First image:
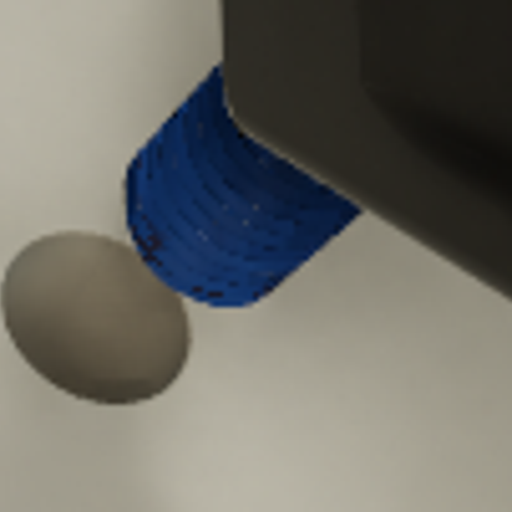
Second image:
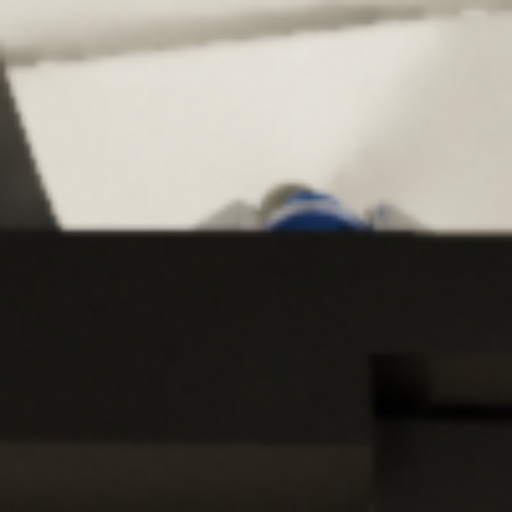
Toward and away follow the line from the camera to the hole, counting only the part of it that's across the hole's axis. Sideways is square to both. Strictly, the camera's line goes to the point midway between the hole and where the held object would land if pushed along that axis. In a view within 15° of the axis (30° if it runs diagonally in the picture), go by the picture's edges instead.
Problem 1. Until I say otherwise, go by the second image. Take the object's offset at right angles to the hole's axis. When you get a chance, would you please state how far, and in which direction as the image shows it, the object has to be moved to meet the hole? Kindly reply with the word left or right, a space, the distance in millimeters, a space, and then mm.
left 2.0 mm
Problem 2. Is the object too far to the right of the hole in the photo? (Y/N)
Y
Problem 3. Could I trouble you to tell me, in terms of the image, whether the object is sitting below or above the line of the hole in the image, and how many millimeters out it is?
Below, 0.7 mm
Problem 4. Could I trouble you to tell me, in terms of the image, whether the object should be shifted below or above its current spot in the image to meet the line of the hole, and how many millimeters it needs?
Above, 0.7 mm
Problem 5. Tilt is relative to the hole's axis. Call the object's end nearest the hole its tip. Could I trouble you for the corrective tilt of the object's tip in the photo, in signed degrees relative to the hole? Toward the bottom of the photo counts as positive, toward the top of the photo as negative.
+9°
